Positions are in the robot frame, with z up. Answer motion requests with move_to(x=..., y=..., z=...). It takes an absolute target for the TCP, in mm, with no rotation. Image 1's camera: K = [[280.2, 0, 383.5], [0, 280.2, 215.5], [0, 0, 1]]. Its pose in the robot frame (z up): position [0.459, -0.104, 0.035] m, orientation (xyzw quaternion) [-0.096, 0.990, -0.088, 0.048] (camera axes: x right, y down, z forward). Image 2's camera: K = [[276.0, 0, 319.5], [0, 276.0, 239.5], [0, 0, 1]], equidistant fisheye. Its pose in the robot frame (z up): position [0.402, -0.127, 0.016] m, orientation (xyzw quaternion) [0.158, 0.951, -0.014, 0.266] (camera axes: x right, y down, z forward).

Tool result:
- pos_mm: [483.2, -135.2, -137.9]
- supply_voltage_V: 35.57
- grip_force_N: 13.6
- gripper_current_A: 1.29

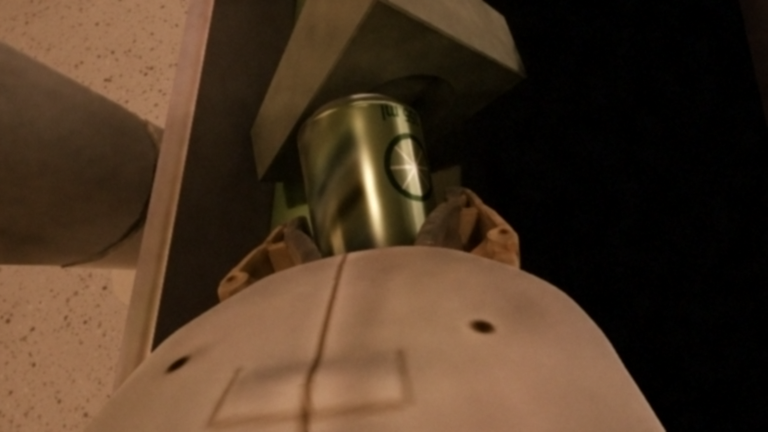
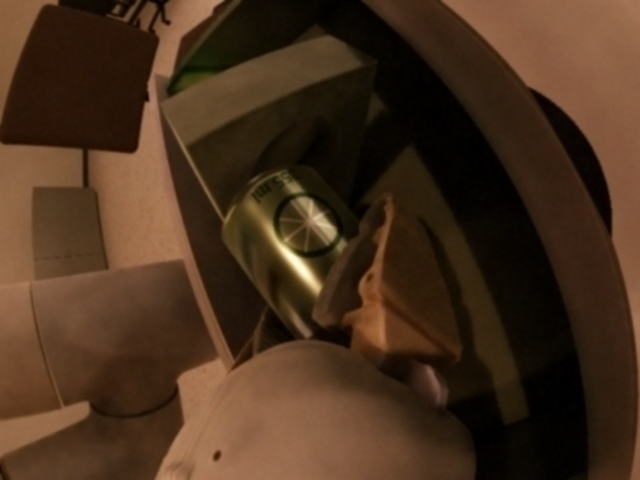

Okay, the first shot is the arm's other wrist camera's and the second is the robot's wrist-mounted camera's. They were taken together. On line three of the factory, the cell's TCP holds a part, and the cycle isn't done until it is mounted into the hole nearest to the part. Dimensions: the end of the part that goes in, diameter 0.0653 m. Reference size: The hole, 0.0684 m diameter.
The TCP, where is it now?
[483.2, -135.2, -137.9]

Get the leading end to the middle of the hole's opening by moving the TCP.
move_to(x=463.1, y=-150.0, z=-156.2)
